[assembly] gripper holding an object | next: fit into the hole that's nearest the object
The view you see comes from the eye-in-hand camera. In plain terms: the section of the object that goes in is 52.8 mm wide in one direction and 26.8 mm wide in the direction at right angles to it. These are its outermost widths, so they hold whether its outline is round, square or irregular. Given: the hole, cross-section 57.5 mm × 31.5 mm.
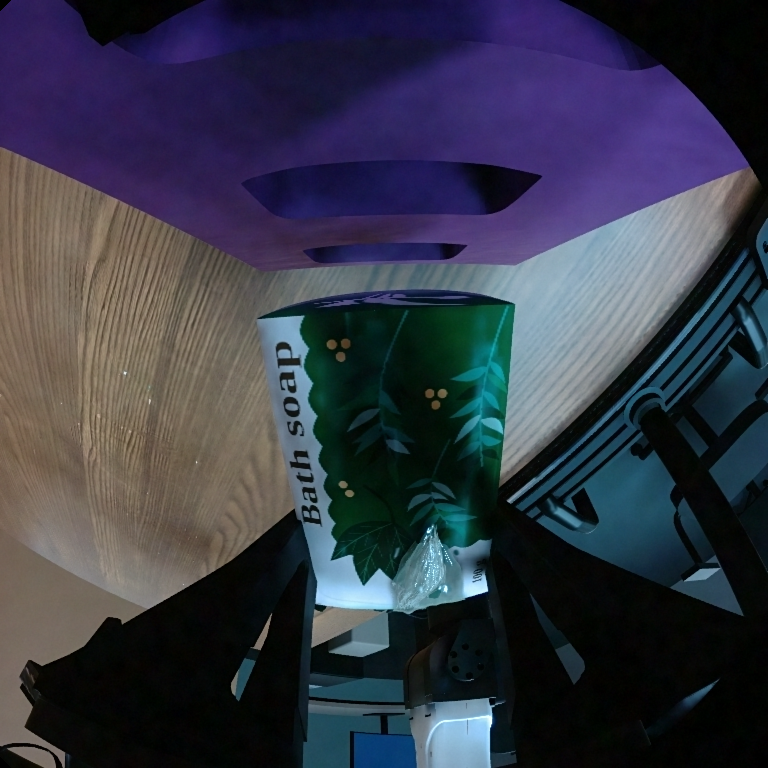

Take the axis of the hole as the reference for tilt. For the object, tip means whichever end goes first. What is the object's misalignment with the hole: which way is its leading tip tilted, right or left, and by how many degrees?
Left, 2 degrees
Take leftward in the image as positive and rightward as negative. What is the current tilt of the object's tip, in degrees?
2°
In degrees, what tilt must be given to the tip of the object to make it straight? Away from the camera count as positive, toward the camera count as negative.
+10°
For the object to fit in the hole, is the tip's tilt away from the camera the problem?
No
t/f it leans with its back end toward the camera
false
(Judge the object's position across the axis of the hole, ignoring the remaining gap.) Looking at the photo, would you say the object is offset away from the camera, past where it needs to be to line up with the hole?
Yes
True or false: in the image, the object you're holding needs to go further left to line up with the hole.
False
